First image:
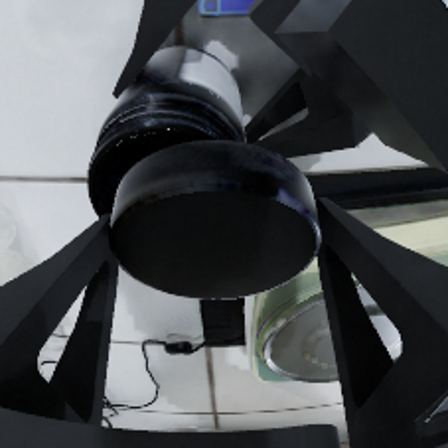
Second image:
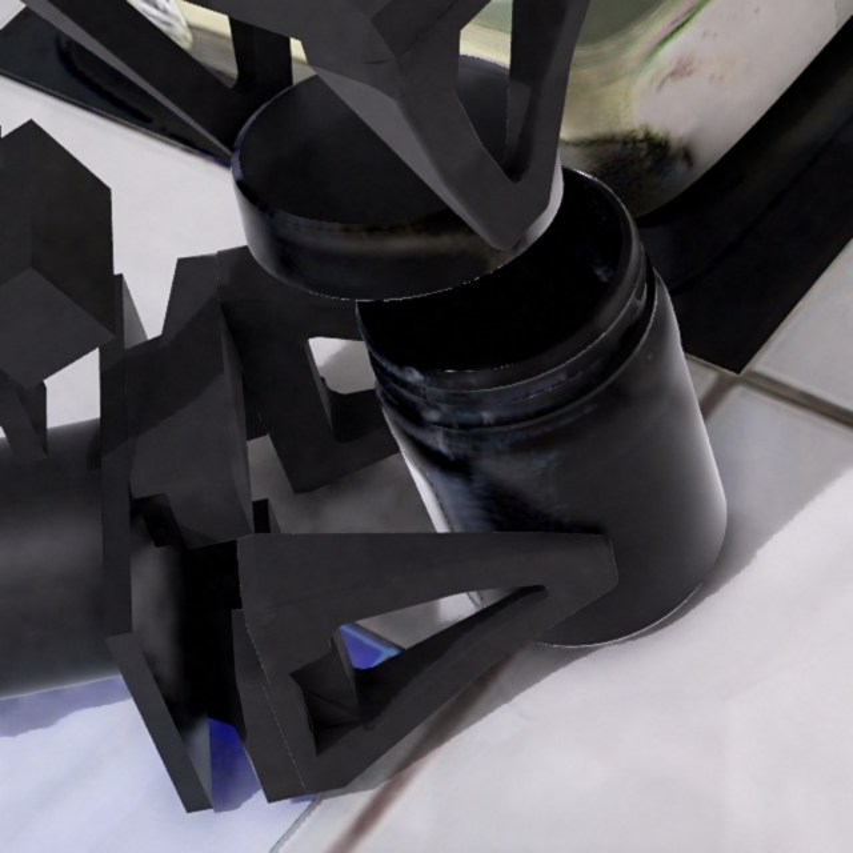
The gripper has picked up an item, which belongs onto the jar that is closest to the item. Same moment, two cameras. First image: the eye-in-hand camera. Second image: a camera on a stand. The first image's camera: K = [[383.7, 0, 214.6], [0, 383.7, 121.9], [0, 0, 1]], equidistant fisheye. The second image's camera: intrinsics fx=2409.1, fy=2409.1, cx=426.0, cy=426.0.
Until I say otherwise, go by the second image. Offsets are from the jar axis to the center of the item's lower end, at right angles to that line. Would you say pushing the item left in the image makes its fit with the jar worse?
Yes
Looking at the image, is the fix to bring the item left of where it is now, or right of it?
The fix is to bring it right.
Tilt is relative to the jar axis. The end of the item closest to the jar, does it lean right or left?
It leans left.
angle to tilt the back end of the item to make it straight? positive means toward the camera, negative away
+8°
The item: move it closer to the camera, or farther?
Closer
